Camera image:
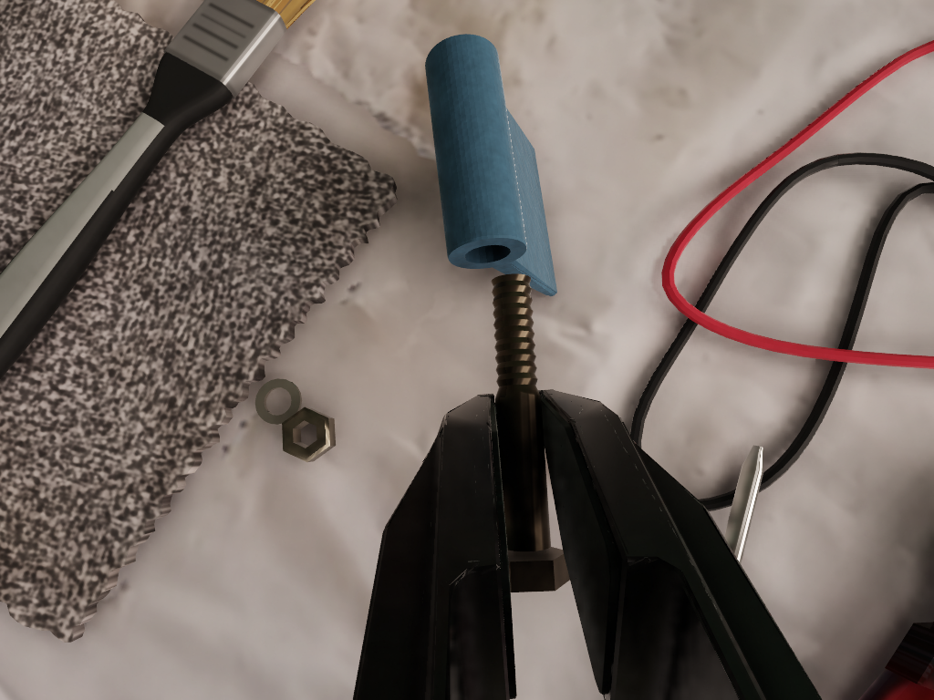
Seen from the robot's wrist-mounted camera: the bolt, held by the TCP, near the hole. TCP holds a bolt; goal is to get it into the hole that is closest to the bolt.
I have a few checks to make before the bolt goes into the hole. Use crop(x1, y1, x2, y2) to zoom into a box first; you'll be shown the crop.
crop(340, 160, 650, 470)
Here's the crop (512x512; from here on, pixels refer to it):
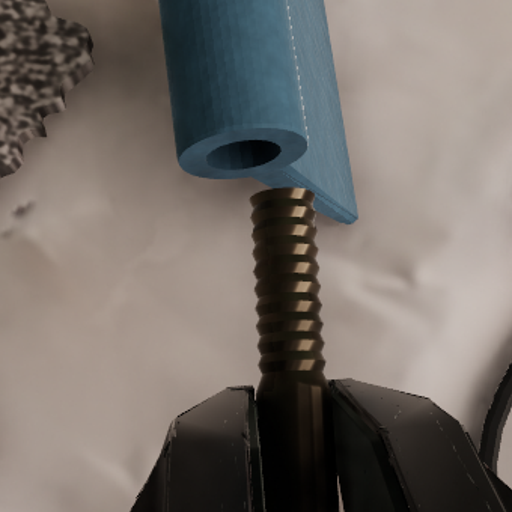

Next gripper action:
Swing the bolt's tail end 4° right, pivoting on its leading end. Shift the bolt 4.2 mm left and 2.5 mm away from the camera. Then push it straight in.

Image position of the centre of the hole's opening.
[243, 155]

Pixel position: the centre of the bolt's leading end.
[282, 198]

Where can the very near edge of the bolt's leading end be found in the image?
[281, 187]

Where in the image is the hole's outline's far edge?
[245, 168]

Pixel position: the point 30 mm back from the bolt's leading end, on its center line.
[296, 437]

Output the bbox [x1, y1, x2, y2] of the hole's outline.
[205, 139, 281, 169]

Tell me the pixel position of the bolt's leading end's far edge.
[282, 208]

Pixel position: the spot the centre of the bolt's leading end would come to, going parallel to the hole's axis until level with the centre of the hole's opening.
[274, 143]
